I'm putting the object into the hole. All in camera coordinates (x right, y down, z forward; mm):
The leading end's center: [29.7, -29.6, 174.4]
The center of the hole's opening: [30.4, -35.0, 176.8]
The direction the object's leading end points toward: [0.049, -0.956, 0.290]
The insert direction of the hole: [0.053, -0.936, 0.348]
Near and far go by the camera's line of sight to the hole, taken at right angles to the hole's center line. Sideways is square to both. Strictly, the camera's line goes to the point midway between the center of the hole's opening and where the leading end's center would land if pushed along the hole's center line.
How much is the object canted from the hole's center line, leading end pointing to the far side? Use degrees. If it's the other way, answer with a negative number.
-4
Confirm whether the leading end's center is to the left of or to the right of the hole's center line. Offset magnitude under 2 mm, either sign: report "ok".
ok
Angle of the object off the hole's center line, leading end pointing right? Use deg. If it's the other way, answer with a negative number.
0
